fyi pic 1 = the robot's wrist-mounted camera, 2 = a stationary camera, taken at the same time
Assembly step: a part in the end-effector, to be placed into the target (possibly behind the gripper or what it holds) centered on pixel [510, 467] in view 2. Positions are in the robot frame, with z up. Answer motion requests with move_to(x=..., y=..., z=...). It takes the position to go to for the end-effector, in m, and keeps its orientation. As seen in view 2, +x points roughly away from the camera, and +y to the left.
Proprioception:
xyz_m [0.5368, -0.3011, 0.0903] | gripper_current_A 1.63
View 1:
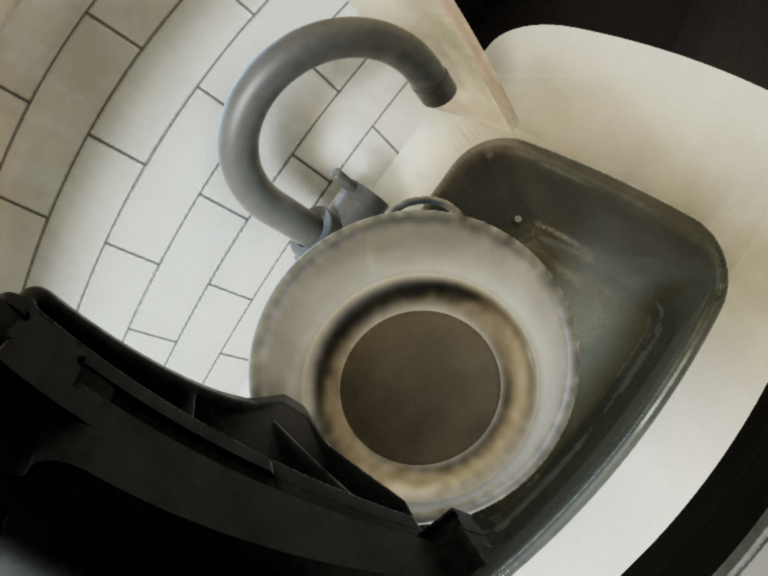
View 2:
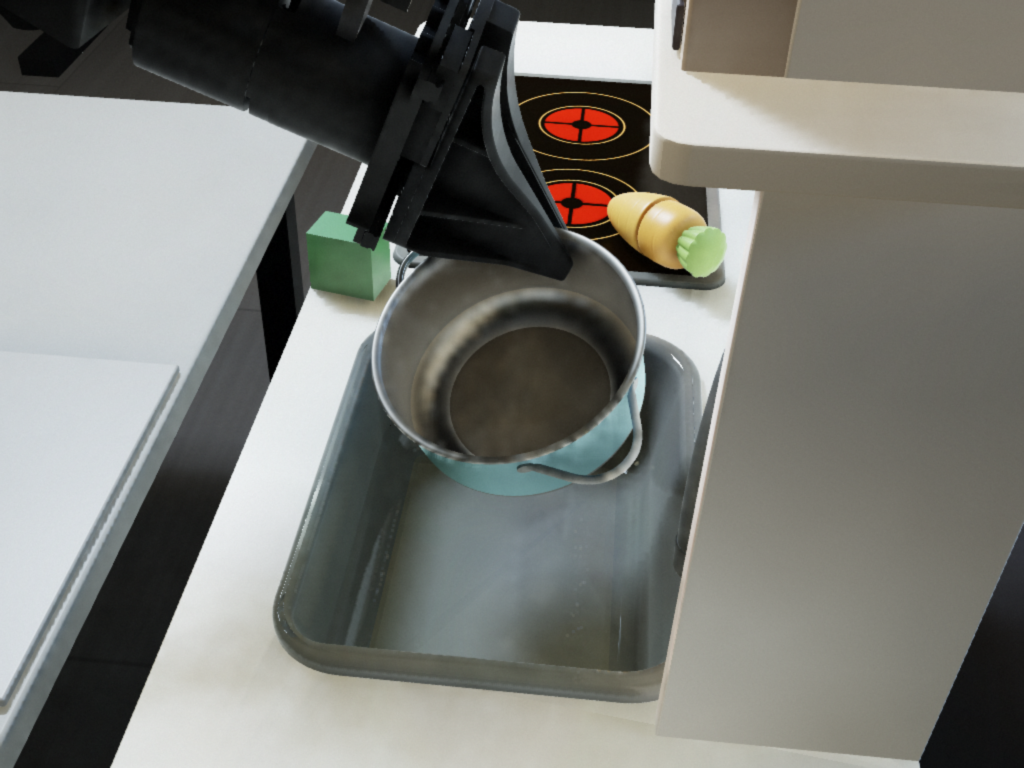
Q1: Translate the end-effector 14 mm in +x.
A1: move_to(x=0.5508, y=-0.3011, z=0.0903)
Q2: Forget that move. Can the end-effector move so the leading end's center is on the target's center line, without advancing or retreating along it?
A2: move_to(x=0.5136, y=-0.2914, z=0.0903)
